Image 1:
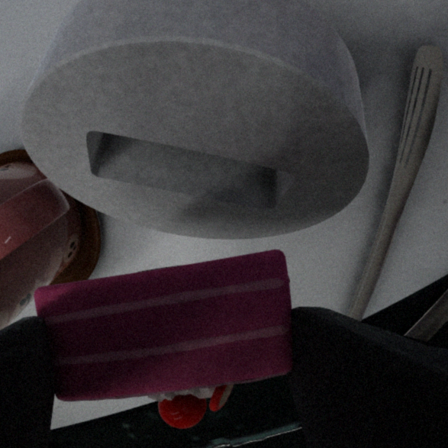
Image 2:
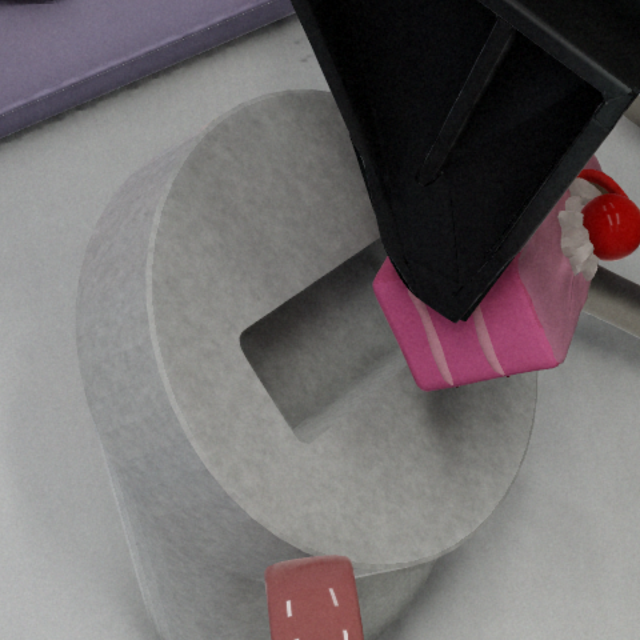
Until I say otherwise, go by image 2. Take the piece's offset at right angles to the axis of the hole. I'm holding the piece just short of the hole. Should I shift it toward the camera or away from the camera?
I should shift it away from the camera.
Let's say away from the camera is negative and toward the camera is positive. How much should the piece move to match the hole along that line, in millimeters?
-5.3 mm
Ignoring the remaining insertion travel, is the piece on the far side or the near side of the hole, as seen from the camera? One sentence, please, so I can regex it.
It is on the near side.
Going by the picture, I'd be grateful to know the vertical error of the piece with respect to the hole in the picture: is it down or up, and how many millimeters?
Up, 7.3 mm
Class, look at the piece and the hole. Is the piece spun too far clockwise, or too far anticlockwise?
anticlockwise
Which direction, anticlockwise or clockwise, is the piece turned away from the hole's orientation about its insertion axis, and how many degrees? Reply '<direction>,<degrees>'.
anticlockwise,10
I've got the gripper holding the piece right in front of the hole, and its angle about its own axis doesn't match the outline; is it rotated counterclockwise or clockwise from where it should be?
It's rotated 10° counterclockwise from where it should be.
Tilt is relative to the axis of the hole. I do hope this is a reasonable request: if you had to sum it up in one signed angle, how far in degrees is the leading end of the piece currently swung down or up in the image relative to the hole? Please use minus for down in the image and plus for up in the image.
+8°
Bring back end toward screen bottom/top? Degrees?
Toward screen top, 8°
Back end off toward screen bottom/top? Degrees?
Toward screen bottom, 8°
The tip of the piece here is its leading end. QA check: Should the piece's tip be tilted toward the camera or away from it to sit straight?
The tip should be tilted 21° away from the camera.
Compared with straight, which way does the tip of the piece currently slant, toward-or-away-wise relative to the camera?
Toward the camera
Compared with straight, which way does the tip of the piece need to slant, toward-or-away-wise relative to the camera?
Away from the camera
